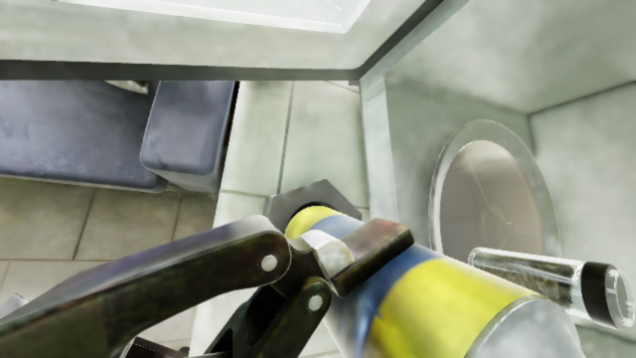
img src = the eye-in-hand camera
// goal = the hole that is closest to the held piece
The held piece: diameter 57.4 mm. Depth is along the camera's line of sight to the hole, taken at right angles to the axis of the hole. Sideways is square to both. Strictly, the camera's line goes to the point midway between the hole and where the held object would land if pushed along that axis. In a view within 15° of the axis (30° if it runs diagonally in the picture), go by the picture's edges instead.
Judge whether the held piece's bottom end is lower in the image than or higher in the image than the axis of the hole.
Lower
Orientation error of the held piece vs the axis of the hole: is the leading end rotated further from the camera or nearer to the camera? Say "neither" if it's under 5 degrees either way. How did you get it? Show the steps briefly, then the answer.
Leading end at (315, 237)
50 mm back along its center line: (341, 260)
If it were straight, that would be at (345, 246)
The difference has a component of 0.3 px nearer to the camera
At about 1.29 px/mm, that's 0.3 / 1.29 = 0.2 mm
Its tail end leans asin(0.2 / 50) = 0° that way
So: neither
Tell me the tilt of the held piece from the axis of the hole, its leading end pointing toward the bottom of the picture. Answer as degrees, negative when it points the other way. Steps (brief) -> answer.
Leading end at (315, 237)
50 mm back along its center line: (341, 260)
If it were straight, that would be at (345, 246)
The difference has a component of 14.7 px toward the bottom of the picture
At about 1.59 px/mm, that's 14.7 / 1.59 = 9.2 mm
Its tail end leans asin(9.2 / 50) = 11° that way, so its leading end points toward the top of the picture
So: -11
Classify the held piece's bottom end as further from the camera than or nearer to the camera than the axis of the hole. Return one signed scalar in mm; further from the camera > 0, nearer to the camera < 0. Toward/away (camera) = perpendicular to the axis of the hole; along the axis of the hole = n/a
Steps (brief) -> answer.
Leading end at (315, 237), hole at (317, 235)
Gap along the axis ≈ 6.0 mm
Pushed straight in, it lands at (312, 236)
Its miss has a component of 4.6 px nearer to the camera
Scale that way ≈ 0.99 px/mm
Offset = 4.6 / 0.99 = 4.6 mm
So: -4.6
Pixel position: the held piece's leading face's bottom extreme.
(304, 269)
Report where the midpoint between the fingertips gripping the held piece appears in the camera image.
(420, 281)
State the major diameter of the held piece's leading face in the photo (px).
66 px
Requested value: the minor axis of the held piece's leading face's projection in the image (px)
58 px
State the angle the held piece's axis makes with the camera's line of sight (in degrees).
27 degrees
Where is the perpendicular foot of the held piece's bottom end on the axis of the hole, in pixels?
(320, 235)
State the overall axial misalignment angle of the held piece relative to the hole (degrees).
11 degrees
